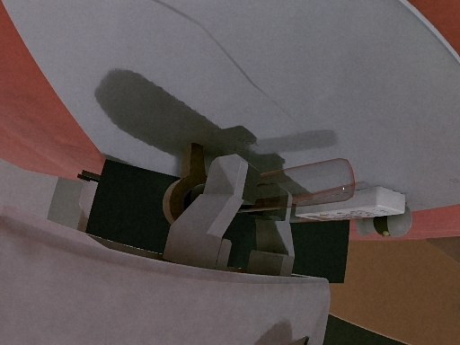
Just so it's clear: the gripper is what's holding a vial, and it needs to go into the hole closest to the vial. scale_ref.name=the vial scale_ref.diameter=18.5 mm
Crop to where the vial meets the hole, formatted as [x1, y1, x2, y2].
[160, 140, 310, 290]
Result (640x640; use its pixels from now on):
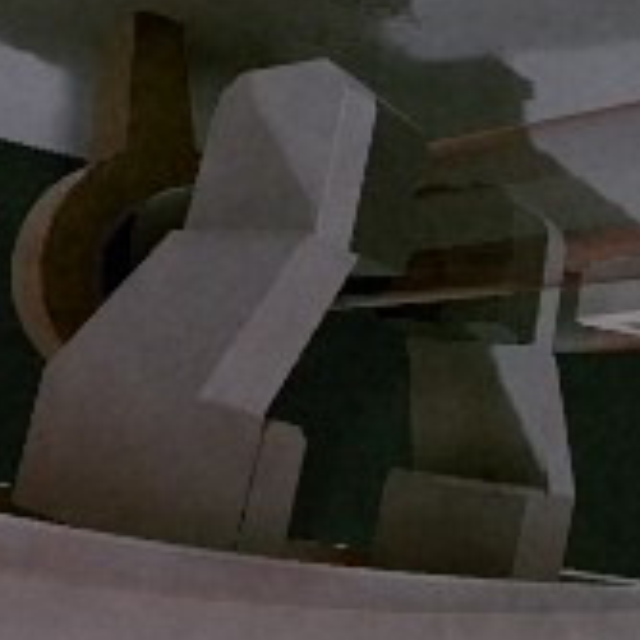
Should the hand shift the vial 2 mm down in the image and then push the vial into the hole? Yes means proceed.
No. Tilt the vial's rear end 23.1° closer to the camera, pivoting on its leading end. Then make that move, and slide it straight in.
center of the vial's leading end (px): (181, 255)
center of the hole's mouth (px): (166, 273)
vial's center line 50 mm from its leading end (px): (507, 210)
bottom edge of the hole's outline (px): (173, 340)
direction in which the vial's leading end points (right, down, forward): [-0.77, 0.17, 0.62]
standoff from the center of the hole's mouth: 8 mm
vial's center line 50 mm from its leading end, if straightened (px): (373, 232)
